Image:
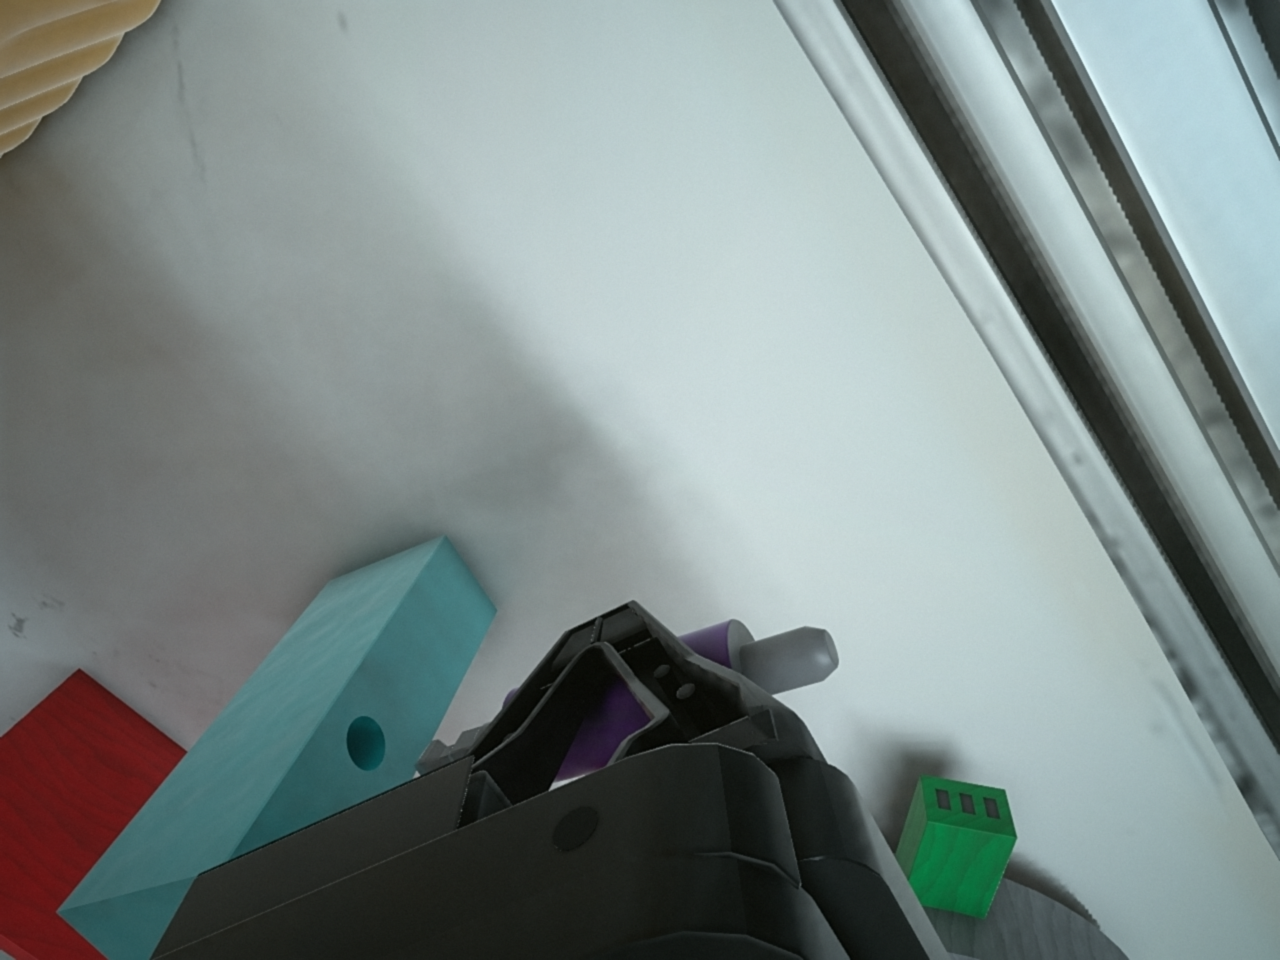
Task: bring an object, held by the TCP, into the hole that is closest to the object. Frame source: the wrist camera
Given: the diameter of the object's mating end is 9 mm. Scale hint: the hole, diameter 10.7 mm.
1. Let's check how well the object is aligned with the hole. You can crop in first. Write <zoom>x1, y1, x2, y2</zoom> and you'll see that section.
<zoom>310, 680, 520, 890</zoom>
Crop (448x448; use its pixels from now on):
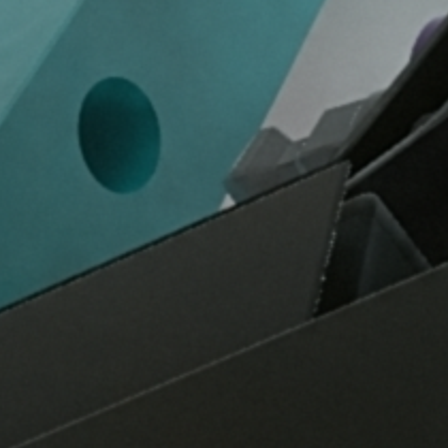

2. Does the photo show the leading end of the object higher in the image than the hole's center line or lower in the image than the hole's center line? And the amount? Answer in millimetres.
7 mm lower

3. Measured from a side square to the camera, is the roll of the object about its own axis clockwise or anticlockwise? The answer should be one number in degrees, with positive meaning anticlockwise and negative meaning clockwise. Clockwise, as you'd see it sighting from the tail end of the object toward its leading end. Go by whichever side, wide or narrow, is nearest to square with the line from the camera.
31

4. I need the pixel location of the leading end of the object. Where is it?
(237, 186)

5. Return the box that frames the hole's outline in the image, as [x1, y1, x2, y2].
[77, 76, 161, 193]

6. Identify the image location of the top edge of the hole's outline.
(108, 77)

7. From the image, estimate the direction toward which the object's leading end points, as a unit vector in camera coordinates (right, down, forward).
[-0.87, 0.34, 0.35]

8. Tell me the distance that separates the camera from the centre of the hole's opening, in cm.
18.6 cm

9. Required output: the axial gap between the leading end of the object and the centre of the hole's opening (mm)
11

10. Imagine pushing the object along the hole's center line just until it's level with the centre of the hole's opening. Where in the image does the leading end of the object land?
(142, 213)

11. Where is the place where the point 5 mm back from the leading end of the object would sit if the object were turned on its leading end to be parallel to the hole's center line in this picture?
(281, 173)

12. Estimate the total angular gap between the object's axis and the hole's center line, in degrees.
0
